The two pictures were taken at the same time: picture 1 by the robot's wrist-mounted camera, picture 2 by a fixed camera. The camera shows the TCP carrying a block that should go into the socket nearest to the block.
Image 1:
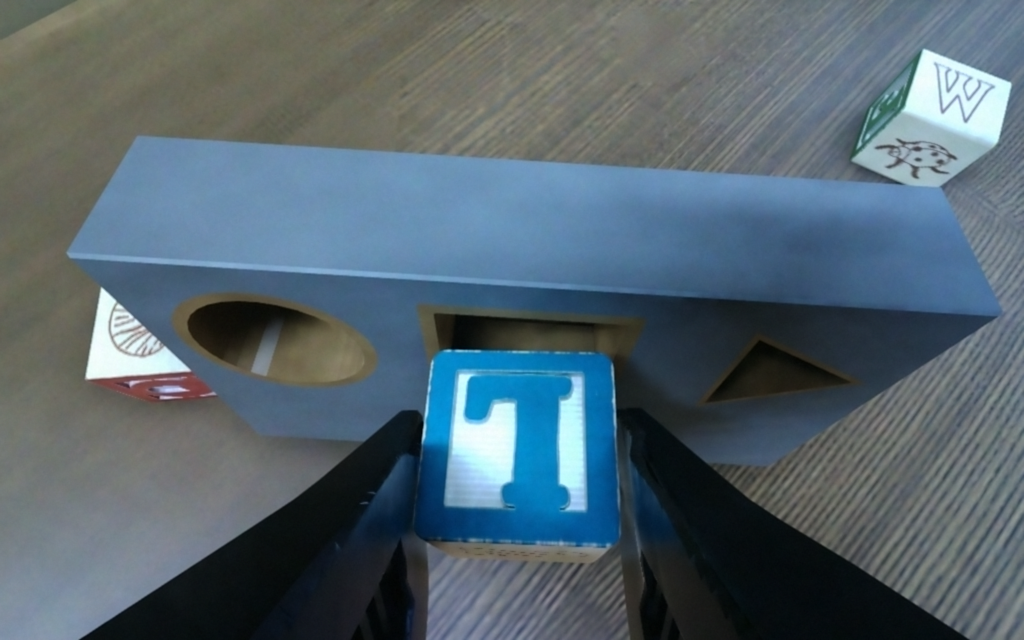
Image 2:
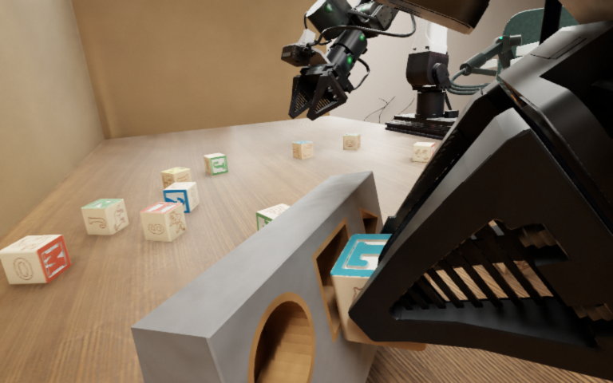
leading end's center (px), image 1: (524, 382)
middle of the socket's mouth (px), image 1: (525, 362)
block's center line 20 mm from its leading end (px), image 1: (520, 489)
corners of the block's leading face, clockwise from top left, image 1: (434, 348), (611, 351), (595, 409), (457, 406)
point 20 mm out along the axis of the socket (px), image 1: (520, 468)
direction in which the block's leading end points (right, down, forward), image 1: [0.04, -0.88, 0.47]
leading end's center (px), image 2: (347, 284)
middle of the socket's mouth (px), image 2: (340, 274)
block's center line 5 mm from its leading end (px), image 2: (359, 284)
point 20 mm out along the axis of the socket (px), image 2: (389, 275)
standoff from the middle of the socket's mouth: 2.2 mm
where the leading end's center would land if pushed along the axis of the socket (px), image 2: (342, 283)
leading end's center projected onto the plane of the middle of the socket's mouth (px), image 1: (524, 372)
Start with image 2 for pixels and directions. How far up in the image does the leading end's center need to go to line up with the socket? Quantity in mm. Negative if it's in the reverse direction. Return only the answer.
3.5
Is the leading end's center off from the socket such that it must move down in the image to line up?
no
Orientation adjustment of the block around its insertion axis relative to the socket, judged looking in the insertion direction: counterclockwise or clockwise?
clockwise
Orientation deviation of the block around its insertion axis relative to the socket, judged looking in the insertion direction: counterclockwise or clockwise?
counterclockwise
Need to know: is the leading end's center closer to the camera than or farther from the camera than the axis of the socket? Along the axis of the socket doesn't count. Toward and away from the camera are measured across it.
farther
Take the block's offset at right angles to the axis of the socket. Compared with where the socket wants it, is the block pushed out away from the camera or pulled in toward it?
Pushed out
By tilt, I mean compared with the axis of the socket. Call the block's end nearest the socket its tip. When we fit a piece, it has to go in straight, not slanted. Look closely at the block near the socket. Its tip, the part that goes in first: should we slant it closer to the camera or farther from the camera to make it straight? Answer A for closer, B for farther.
B
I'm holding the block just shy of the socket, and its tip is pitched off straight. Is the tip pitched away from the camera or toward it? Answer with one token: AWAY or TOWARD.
TOWARD
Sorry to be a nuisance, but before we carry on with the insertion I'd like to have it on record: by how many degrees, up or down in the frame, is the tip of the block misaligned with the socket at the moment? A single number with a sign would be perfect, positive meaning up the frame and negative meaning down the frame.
+2°
